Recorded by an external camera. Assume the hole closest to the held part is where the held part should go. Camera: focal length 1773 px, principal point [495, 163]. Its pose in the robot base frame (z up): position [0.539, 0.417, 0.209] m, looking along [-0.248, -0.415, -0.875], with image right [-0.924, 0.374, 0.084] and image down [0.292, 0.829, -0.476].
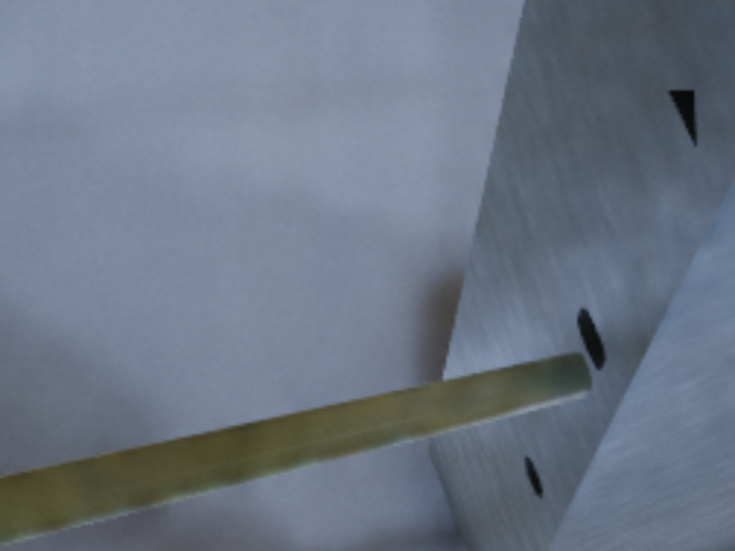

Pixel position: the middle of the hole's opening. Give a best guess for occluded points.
[591, 338]

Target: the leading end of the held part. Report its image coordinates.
[580, 374]

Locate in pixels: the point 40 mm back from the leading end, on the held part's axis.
[157, 474]

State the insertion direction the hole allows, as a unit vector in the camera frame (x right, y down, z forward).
[0.92, -0.29, 0.25]

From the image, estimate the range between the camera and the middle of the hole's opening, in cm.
16.5 cm

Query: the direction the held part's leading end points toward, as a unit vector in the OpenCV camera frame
[0.90, -0.16, 0.41]

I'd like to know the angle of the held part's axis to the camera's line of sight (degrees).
65°

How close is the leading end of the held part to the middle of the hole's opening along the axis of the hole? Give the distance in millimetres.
2 mm

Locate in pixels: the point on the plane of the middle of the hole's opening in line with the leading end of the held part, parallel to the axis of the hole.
[598, 368]

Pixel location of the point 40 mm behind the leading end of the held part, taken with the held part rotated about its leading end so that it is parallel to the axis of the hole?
[160, 522]

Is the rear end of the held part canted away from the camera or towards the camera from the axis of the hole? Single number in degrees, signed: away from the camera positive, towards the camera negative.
-11

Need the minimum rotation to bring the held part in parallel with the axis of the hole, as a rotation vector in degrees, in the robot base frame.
[0, 12, 2]

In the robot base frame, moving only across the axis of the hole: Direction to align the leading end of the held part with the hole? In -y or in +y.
-y

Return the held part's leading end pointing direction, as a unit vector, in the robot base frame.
[-0.98, 0.03, -0.21]
